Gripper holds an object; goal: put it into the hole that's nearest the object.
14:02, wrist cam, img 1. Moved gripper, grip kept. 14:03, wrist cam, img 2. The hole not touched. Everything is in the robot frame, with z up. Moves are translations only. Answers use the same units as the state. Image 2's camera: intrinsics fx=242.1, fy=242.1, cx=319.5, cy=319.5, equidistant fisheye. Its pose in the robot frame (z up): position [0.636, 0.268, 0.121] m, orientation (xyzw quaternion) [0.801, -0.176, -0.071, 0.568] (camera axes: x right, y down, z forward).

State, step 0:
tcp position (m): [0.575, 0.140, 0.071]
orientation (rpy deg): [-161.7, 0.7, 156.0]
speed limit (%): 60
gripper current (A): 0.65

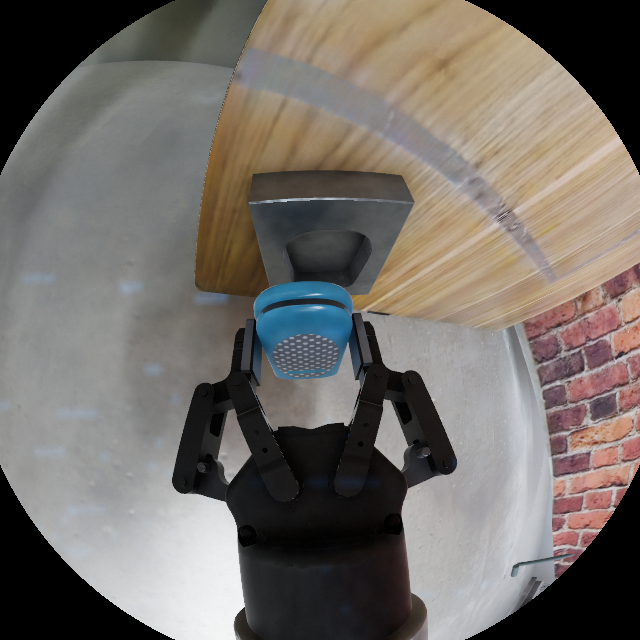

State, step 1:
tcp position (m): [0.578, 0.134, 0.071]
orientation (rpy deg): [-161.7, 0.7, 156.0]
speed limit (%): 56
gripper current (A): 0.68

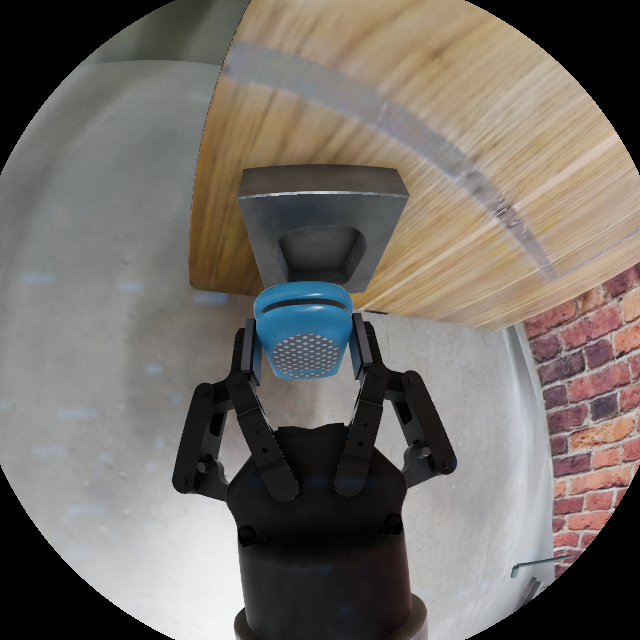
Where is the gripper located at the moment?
[0.578, 0.134, 0.071]
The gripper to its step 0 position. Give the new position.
[0.575, 0.140, 0.071]
